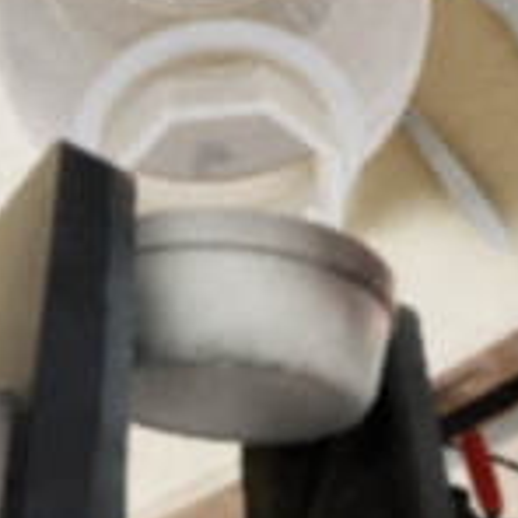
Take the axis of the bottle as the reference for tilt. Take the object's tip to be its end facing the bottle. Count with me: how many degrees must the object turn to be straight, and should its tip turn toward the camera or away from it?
22 degrees, away from the camera.
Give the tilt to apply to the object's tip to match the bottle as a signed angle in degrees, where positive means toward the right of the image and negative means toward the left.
-11°
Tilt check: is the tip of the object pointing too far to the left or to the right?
right
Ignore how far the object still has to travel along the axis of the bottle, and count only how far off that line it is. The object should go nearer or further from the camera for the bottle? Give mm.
Nearer, 3.7 mm.
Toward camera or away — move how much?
3.7 mm toward the camera.
